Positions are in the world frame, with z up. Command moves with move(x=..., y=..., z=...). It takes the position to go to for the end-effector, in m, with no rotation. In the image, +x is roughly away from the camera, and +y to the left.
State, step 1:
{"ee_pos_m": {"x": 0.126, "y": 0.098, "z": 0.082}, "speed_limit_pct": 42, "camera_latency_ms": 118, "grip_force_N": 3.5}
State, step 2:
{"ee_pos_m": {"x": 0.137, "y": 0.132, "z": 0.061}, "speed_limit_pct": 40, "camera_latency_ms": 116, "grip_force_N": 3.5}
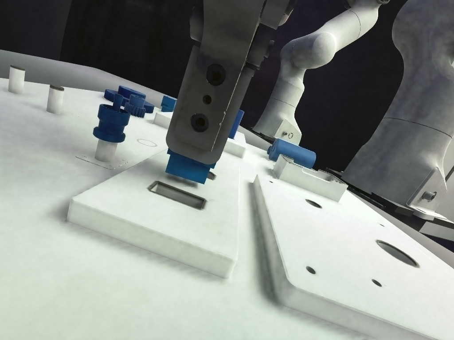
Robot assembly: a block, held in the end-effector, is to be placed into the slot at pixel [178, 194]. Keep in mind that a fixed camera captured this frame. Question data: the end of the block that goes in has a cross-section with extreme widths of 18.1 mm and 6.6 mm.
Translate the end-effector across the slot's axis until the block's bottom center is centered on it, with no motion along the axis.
move(x=0.123, y=0.132, z=0.061)
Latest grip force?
3.5 N
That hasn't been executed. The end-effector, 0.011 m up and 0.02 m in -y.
move(x=0.137, y=0.112, z=0.072)
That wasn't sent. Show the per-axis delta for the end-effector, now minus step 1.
{"x": 0.011, "y": 0.034, "z": -0.021}
